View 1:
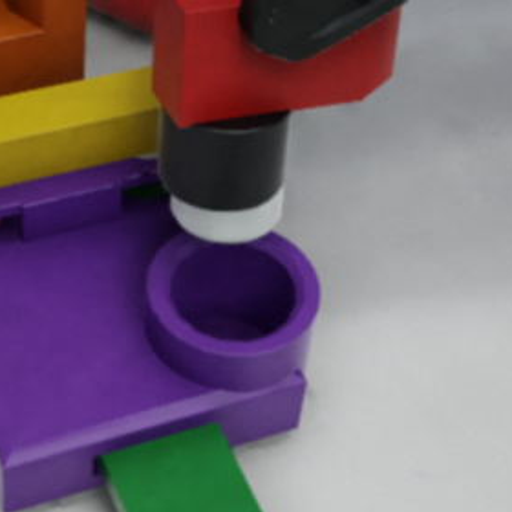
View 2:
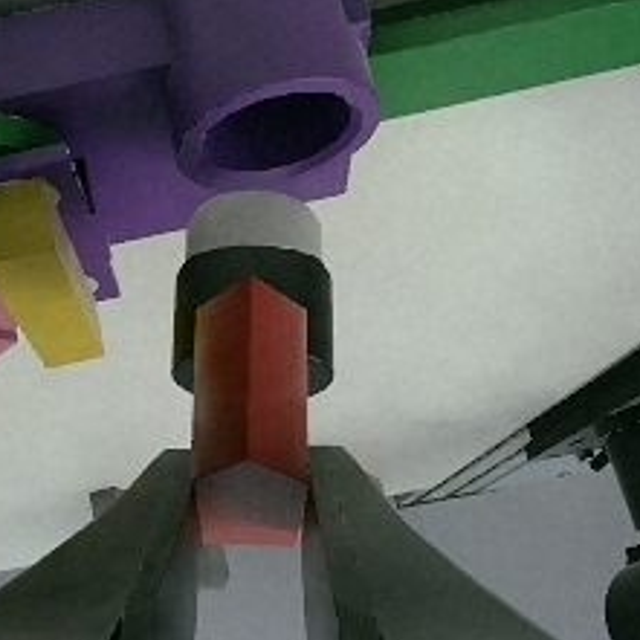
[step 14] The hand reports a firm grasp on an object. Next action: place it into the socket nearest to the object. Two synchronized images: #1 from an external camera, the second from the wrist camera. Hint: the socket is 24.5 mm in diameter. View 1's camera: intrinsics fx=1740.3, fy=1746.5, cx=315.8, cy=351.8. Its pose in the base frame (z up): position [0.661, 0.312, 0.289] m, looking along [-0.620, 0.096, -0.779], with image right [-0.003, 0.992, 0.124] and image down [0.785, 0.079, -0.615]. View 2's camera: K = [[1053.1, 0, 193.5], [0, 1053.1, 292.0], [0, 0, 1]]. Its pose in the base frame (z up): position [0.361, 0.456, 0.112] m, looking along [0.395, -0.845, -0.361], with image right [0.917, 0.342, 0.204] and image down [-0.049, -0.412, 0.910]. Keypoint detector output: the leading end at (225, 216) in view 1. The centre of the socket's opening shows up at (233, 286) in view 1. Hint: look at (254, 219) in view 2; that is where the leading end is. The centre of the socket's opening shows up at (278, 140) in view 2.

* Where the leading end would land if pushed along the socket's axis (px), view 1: (220, 260)
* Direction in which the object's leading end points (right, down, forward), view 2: [0.04, -0.91, 0.42]
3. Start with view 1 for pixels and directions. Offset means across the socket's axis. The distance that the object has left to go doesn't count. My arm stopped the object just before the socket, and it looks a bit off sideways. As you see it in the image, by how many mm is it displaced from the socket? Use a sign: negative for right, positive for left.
+3.3 mm
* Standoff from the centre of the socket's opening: 12.7 mm
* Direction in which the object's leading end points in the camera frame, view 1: [-0.09, 0.79, 0.61]
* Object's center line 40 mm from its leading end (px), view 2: (251, 469)
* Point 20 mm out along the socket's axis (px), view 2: (309, 252)
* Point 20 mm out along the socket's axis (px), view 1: (243, 216)
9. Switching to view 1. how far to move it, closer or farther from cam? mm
closer, 6.2 mm
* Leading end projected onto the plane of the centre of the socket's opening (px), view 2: (236, 150)
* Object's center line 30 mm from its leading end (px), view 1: (235, 76)
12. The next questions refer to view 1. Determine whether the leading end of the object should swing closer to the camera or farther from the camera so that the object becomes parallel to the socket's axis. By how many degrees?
Farther, 14°
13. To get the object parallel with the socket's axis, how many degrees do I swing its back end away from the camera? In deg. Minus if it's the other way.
-14
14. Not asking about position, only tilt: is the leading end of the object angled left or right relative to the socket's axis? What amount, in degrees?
Right, 2°
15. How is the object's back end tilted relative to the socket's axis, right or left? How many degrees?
Left, 2°
